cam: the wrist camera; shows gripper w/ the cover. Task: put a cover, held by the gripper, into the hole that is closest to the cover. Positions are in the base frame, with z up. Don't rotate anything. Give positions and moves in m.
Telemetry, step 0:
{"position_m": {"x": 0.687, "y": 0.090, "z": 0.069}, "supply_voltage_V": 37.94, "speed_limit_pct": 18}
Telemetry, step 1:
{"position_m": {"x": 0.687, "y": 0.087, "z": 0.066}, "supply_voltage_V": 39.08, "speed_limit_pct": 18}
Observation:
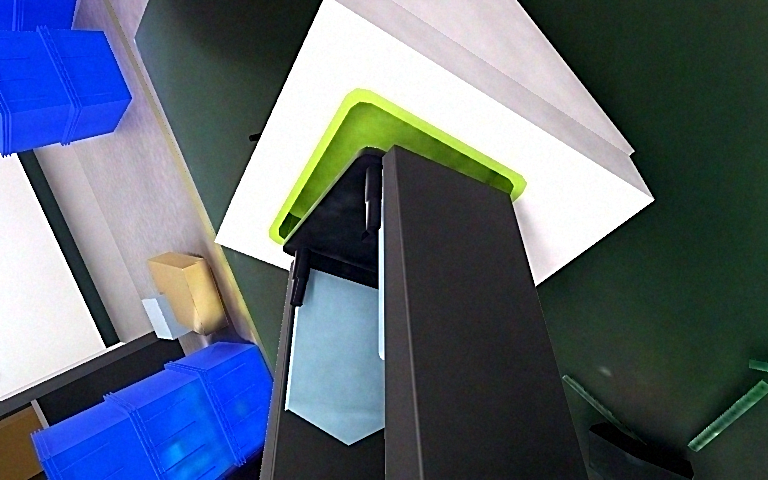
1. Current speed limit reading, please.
18%
